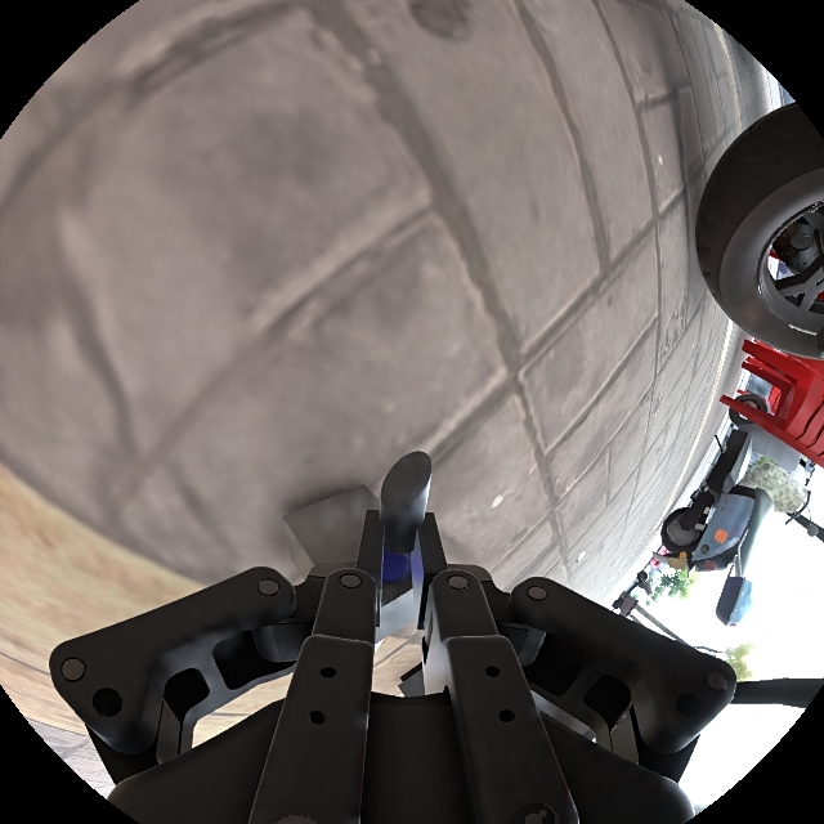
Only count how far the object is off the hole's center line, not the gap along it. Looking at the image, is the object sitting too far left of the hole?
No
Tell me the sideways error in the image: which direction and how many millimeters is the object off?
Right, 3.1 mm
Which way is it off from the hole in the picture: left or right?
Right
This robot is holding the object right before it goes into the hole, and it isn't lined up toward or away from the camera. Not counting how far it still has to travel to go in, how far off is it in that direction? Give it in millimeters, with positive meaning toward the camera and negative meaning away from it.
-1.7 mm
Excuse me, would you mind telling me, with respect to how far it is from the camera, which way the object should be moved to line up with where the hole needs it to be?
Nearer the camera
